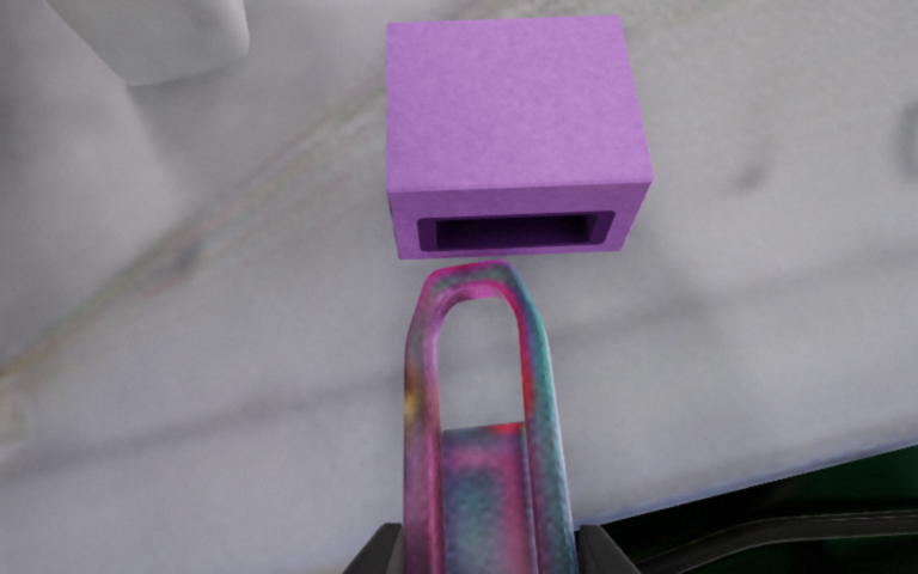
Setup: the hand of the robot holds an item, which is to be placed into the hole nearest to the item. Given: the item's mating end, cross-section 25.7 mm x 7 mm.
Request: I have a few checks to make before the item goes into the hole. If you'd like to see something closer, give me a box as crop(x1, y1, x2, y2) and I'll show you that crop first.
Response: crop(260, 104, 730, 574)
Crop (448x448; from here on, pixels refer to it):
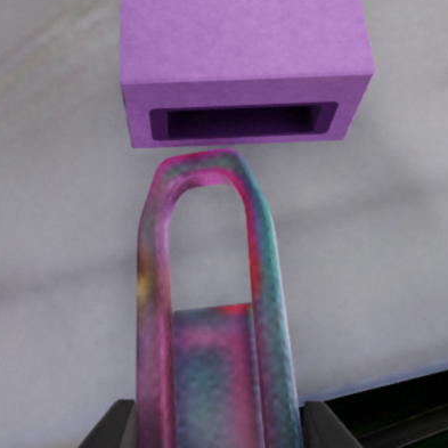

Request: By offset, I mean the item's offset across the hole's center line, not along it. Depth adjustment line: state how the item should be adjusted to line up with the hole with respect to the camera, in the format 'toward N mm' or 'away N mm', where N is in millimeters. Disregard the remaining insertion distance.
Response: toward 11 mm

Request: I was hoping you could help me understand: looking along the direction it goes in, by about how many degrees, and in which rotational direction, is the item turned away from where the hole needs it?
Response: 15° counterclockwise

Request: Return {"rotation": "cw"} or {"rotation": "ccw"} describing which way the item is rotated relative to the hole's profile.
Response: {"rotation": "ccw"}

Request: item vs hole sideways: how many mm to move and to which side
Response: 9 mm, right

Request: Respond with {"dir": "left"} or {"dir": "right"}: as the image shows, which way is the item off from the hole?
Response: {"dir": "left"}

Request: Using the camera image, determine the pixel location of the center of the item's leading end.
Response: x=201, y=158

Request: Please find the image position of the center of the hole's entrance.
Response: x=242, y=122

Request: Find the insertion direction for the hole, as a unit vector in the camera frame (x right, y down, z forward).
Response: [-0.05, -0.90, 0.44]

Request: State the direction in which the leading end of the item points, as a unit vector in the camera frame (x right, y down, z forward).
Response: [-0.05, -0.90, 0.43]

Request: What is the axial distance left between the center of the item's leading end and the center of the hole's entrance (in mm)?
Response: 1 mm

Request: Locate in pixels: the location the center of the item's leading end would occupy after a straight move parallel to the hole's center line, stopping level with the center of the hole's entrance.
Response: x=200, y=153
